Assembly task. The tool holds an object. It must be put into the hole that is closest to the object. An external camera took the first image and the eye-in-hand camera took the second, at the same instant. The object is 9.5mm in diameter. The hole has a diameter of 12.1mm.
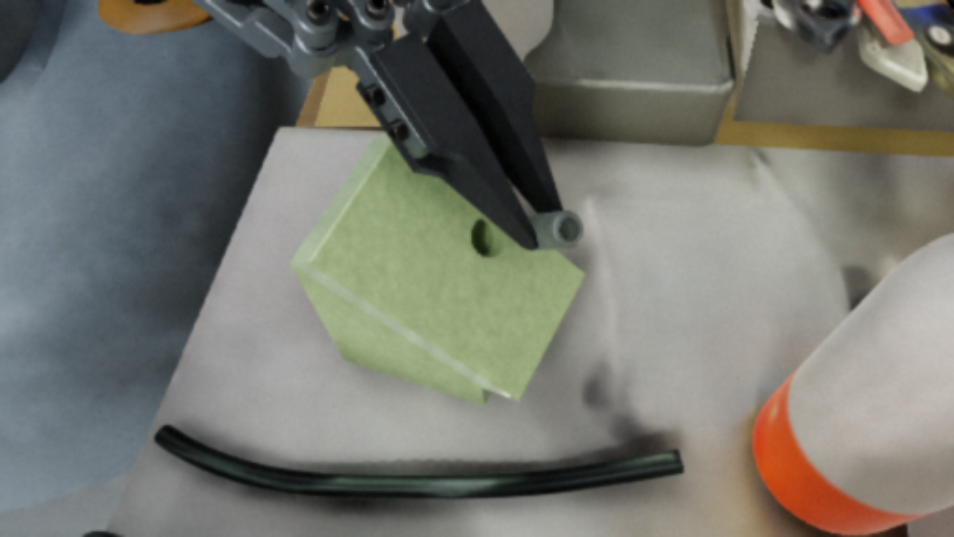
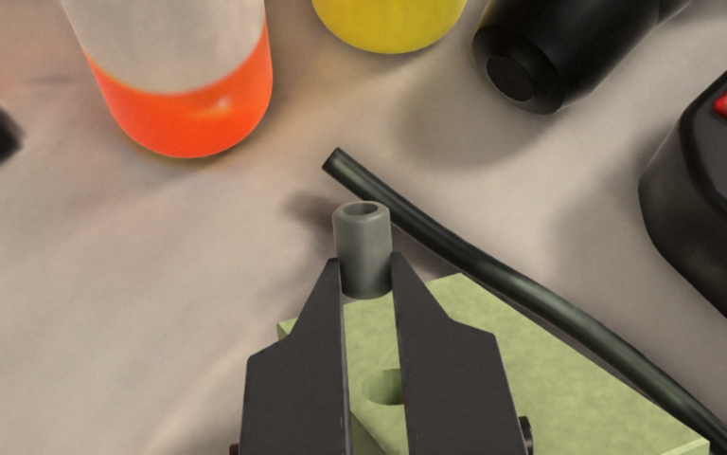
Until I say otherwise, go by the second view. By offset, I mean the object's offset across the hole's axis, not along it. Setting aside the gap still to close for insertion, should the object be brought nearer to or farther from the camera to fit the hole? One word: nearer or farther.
nearer
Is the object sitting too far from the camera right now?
Yes
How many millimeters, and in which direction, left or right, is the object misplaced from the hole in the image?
3 mm, left
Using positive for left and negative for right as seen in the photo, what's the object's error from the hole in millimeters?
+3 mm
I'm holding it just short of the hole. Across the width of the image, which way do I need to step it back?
To the right.
